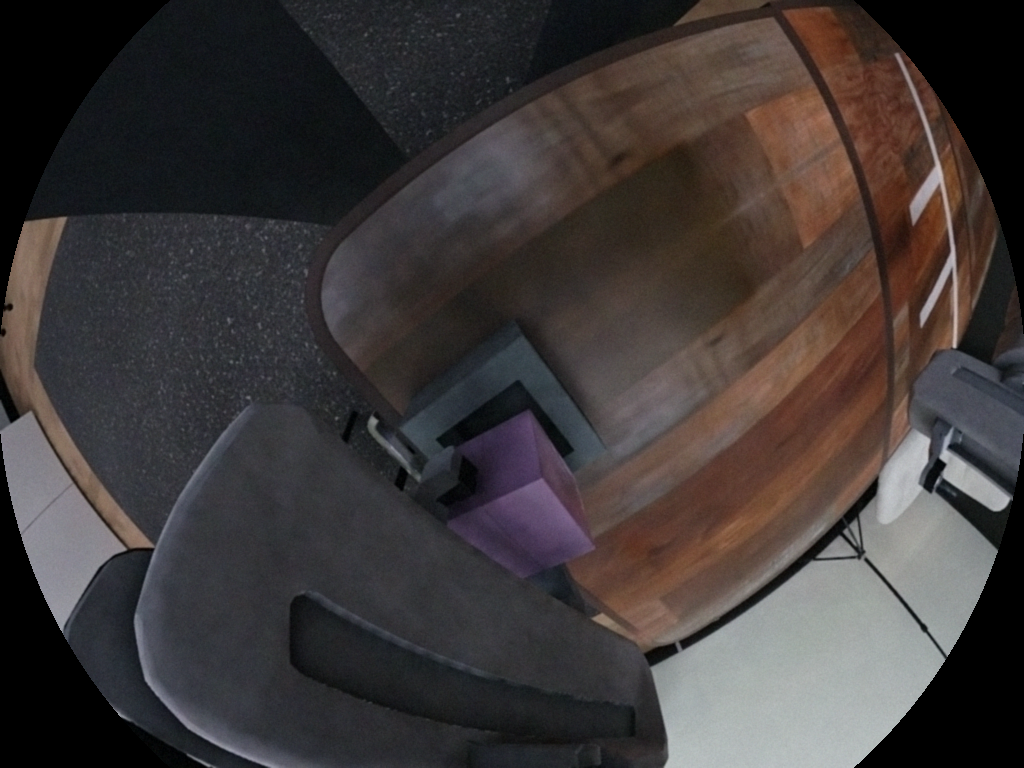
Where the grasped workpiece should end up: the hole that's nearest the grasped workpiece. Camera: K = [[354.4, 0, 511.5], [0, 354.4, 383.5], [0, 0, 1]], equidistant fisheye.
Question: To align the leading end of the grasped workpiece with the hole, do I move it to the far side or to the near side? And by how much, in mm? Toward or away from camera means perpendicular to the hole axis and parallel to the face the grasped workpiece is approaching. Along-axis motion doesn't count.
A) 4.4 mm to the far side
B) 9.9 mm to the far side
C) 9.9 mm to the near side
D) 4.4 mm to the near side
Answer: C
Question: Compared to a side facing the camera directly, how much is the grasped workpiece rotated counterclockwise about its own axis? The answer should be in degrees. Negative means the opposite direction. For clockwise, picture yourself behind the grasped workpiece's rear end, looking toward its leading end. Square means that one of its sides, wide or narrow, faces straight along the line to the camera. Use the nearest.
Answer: 27.6
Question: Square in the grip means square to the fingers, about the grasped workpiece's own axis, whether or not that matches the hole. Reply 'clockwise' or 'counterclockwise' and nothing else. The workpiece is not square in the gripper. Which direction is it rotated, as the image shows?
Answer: clockwise
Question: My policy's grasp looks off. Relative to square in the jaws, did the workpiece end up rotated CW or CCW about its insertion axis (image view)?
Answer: CW
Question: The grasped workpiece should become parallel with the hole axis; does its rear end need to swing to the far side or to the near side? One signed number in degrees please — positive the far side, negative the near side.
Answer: -3.4
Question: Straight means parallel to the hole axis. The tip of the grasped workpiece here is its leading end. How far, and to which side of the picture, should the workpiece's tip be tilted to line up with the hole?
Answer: 3.2° to the left
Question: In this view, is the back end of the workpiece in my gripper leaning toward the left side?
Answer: Yes
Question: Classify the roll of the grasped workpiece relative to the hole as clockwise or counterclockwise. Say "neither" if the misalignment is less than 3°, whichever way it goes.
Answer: clockwise
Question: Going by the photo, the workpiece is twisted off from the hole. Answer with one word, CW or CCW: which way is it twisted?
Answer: CW
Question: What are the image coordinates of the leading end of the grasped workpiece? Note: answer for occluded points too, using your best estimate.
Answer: [510, 467]
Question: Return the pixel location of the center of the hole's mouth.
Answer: [506, 445]
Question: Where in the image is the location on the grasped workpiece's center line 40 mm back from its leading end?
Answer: [514, 525]
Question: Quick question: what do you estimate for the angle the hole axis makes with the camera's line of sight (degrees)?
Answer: 31.4°
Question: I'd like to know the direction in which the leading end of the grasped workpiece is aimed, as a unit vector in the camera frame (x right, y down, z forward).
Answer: [-0.05, -0.42, 0.91]
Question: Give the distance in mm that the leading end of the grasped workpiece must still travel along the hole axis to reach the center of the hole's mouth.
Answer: 4.7 mm
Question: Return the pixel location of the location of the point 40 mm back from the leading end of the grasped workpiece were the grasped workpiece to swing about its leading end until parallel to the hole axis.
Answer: [519, 521]
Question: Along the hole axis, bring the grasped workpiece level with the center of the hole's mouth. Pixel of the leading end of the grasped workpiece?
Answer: [509, 462]
